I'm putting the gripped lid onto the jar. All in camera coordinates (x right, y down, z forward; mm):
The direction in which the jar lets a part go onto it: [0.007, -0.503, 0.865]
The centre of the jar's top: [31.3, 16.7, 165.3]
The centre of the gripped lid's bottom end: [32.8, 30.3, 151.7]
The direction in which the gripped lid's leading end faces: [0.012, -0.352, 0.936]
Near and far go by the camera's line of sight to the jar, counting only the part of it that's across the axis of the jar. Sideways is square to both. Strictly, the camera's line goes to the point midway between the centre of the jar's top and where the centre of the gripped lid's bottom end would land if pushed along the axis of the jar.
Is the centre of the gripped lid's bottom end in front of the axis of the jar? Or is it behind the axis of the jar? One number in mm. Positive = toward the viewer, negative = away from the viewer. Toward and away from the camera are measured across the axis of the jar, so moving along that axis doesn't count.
-5.2
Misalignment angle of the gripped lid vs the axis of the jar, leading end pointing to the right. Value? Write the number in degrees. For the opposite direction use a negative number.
-3
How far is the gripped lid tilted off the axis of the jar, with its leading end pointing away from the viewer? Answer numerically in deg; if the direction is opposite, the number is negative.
+9
